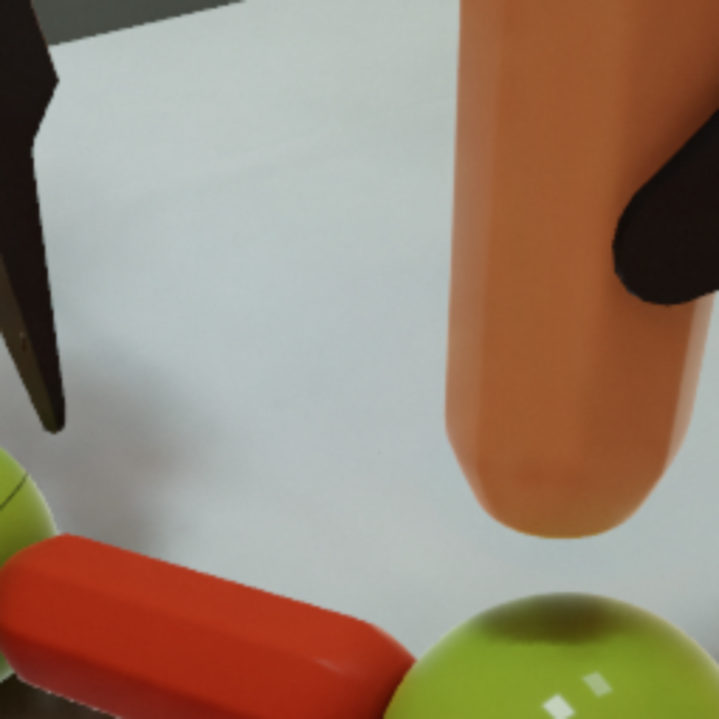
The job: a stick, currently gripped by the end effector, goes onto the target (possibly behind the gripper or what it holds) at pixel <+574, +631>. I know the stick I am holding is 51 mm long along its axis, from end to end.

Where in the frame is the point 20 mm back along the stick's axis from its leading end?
(586, 243)
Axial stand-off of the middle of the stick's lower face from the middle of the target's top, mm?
8.4 mm
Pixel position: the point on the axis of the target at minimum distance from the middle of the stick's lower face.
(583, 543)
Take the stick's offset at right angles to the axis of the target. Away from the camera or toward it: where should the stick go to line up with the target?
Toward it
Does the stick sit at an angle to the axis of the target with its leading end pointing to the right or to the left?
left
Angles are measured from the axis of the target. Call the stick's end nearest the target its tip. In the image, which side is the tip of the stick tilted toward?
Left
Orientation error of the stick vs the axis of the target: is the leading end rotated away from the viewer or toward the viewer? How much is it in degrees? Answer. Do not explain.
2° toward
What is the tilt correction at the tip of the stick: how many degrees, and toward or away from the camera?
2° away from the camera
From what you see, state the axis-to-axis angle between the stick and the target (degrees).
2
